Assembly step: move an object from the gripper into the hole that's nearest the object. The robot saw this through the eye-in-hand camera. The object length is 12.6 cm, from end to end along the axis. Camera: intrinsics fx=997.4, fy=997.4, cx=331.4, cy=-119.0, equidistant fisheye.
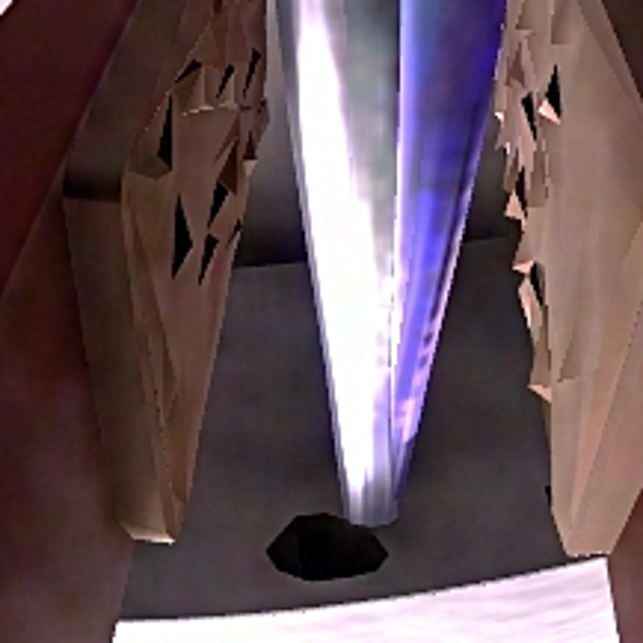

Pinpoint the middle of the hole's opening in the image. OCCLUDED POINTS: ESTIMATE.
(325, 546)
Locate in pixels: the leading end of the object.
(371, 515)
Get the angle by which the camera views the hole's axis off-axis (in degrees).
23 degrees
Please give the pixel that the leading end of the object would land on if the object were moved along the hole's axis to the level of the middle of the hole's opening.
(371, 516)
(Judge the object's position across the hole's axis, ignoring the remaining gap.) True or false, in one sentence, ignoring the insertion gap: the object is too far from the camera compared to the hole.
True, it is too far from the camera.
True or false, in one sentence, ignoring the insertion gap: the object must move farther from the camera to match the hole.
False, it must not move farther from the camera.
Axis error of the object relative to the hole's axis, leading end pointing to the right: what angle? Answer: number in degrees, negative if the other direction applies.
0
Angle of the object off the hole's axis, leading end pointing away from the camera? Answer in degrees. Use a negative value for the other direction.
-4
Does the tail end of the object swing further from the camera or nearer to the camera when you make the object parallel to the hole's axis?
Nearer
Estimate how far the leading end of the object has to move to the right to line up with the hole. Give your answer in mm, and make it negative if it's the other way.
-5.0
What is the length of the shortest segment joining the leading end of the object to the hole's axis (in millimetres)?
6.4 mm
